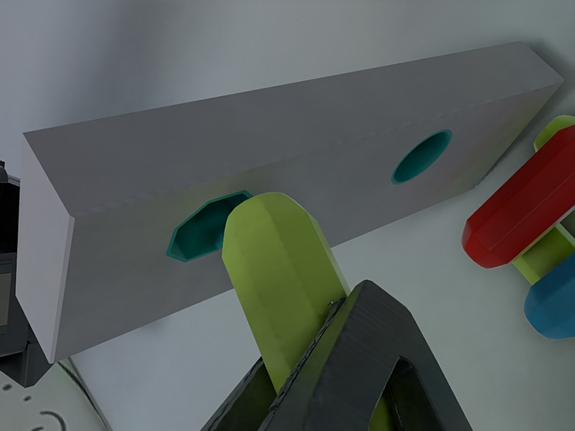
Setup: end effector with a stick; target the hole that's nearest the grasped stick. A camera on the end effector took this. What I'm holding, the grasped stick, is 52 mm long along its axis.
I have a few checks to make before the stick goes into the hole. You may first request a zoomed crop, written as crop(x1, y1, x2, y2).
crop(110, 70, 410, 370)
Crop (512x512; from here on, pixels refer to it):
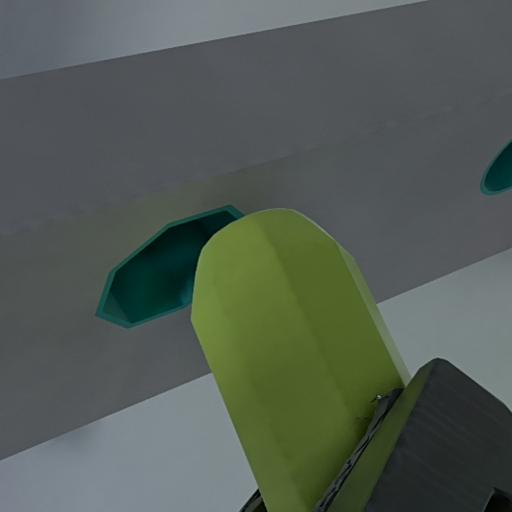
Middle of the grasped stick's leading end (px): (251, 238)
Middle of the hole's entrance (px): (177, 268)
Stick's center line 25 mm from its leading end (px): (337, 432)
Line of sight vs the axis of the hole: 64.5°
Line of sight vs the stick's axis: 65.7°
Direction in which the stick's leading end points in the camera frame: [-0.39, -0.84, 0.38]
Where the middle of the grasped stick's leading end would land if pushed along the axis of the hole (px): (228, 207)
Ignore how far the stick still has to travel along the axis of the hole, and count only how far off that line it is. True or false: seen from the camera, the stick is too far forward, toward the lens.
True
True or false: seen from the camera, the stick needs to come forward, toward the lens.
False
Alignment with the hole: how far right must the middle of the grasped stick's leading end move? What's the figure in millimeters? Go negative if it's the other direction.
-9.3
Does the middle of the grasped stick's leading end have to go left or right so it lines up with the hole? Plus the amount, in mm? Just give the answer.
Left, 9.3 mm
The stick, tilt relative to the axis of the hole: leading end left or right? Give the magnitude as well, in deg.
Right, 11.2°
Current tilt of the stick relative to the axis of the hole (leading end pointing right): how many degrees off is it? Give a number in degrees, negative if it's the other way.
11.2
